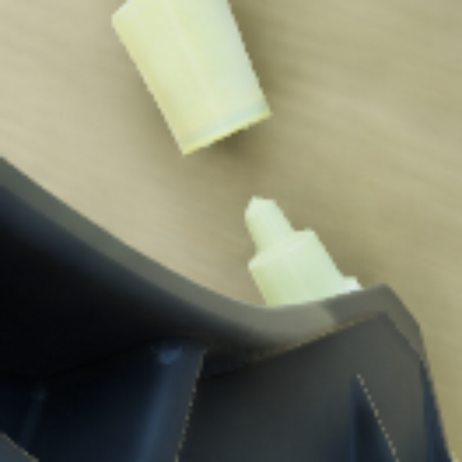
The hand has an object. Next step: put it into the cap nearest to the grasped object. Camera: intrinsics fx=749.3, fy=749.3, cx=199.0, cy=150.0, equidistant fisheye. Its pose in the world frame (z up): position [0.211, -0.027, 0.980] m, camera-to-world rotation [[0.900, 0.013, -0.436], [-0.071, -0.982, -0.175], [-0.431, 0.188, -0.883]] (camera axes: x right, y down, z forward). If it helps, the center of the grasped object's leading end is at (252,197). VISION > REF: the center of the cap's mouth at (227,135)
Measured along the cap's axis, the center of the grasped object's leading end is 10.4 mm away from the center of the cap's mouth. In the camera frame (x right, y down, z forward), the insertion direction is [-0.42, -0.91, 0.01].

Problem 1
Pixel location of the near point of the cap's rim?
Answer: (227,134)
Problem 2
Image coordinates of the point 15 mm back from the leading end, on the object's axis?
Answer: (299,281)
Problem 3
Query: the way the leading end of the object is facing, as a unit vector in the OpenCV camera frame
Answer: [-0.49, -0.87, 0.03]
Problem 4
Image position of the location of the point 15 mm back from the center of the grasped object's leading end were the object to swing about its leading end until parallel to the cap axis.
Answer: (291,284)
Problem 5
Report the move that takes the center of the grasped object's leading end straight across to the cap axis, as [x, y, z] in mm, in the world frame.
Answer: [-1.4, -0.6, -4.7]
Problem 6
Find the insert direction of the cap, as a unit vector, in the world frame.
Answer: [-0.39, 0.92, 0.00]
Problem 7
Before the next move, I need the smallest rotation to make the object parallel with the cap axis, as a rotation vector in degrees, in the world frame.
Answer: [-1, 0, -5]
